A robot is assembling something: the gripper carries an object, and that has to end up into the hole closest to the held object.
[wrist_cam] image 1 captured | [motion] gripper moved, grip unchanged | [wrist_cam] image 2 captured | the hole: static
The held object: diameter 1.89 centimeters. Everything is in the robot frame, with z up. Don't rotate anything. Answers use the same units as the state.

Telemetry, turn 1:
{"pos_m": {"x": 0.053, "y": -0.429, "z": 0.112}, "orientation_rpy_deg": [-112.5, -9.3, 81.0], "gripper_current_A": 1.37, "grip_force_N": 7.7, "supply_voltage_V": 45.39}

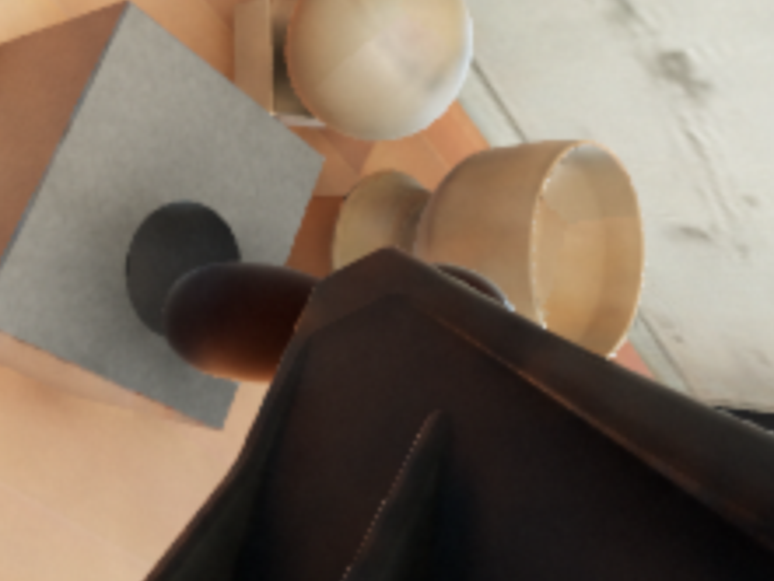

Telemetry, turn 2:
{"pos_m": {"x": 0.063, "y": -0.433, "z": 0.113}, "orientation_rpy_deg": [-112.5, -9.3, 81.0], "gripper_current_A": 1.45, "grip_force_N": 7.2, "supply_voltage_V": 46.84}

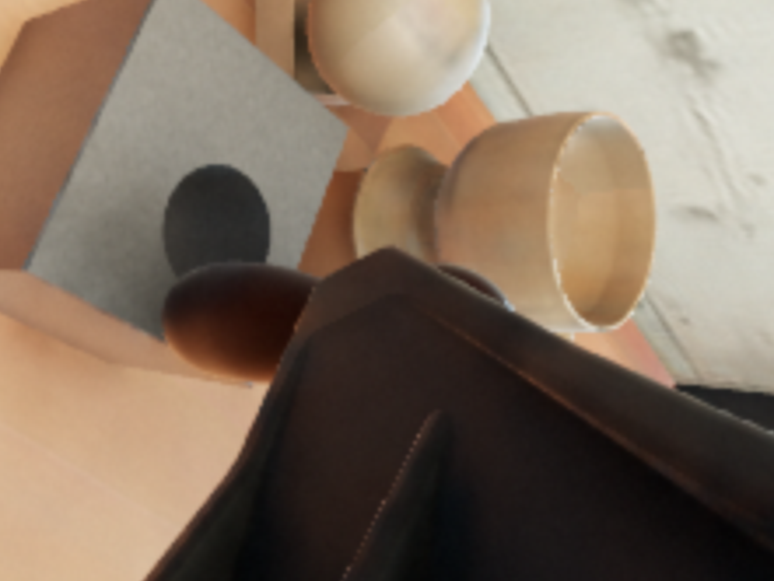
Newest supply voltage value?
46.84 V
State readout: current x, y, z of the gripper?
{"x": 0.063, "y": -0.433, "z": 0.113}
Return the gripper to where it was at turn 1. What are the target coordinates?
{"x": 0.053, "y": -0.429, "z": 0.112}
